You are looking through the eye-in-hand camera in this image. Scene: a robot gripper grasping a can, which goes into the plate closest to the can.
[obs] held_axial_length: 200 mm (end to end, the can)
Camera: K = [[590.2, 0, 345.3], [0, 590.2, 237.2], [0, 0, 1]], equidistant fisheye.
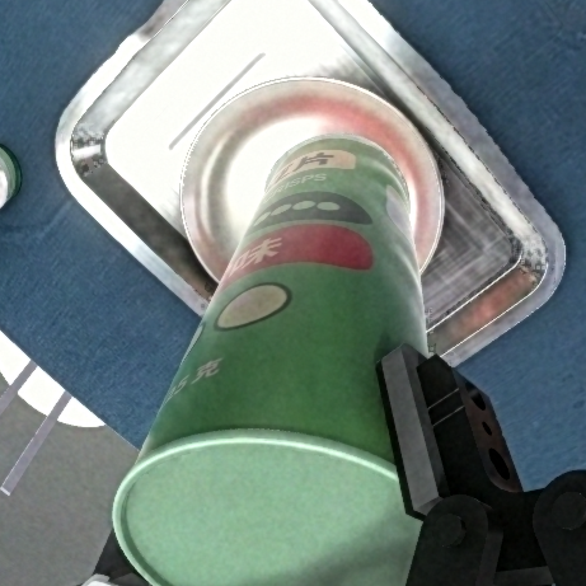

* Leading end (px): (337, 203)
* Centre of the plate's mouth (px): (308, 210)
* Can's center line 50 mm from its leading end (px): (330, 246)
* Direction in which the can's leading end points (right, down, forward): [0.04, -0.40, 0.91]
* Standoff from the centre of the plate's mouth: 11.5 mm
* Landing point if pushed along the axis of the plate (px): (339, 195)
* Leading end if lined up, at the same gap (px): (305, 219)
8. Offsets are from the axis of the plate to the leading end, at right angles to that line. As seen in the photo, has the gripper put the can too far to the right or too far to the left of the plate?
It has put it too far to the right.
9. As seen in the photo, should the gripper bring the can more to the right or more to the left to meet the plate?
It should bring it more to the left.
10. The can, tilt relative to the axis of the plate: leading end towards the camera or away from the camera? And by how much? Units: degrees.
Away, 1°
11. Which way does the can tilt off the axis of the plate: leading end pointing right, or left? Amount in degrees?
Left, 1°
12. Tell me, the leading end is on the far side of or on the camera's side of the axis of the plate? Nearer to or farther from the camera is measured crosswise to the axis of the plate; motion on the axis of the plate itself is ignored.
Camera's side
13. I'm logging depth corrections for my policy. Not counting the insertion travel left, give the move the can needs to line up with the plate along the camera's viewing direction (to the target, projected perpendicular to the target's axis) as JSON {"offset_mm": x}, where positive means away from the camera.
{"offset_mm": 12.8}
